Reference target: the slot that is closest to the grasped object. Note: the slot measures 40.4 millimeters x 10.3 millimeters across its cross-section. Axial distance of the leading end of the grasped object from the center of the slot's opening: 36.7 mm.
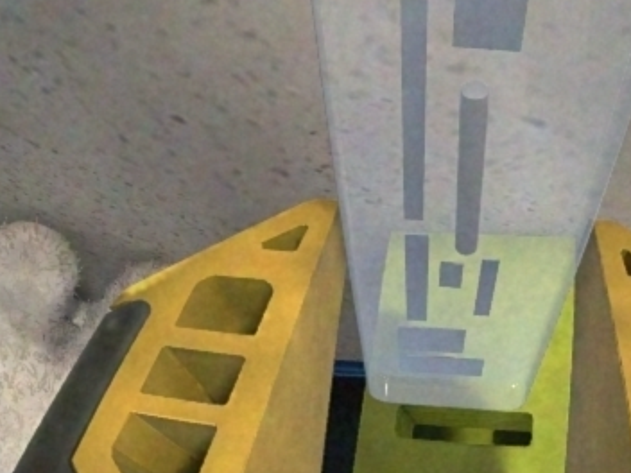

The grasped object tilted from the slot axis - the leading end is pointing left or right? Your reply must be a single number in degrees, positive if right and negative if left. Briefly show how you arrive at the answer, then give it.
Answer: Leading end at (447, 395)
50 mm back along its center line: (457, 292)
If it were straight, that would be at (412, 322)
The difference has a component of 44.7 px right
At about 5.69 px/mm, that's 44.7 / 5.69 = 7.9 mm
Its tail end leans asin(7.9 / 50) = 9° that way, so its leading end points left
Final answer: -9
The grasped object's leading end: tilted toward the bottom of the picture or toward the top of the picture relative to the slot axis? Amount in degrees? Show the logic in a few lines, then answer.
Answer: Leading end at (447, 395)
50 mm back along its center line: (457, 292)
If it were straight, that would be at (412, 322)
The difference has a component of 29.3 px toward the top of the picture
At about 5.3 px/mm, that's 29.3 / 5.3 = 5.5 mm
Its tail end leans asin(5.5 / 50) = 6° that way, so its leading end points toward the bottom of the picture
Final answer: down, 6 degrees
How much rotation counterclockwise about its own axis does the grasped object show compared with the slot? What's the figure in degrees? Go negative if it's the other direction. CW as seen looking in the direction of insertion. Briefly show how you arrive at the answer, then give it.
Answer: Across its leading end, its midline runs from (377, 390) to (517, 399)
Matched to the slot, that would run from (377, 386) to (517, 402)
So it's rolled about 3° counterclockwise
Final answer: +3
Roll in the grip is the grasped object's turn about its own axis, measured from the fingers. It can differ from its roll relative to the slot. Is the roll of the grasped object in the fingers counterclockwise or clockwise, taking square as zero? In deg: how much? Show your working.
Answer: Across its leading end, its midline runs from (377, 390) to (517, 399)
Square in the fingers, that would run from (377, 388) to (517, 401)
So it's rolled about 2° counterclockwise
Final answer: counterclockwise, 2 degrees
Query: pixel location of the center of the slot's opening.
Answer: (463, 425)
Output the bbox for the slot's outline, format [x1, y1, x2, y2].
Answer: [393, 403, 533, 447]
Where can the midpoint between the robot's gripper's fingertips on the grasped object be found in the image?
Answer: (465, 220)
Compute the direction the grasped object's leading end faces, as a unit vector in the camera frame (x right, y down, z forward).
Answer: [-0.02, 0.57, 0.82]
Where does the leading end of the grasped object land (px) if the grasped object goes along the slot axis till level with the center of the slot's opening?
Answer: (462, 426)
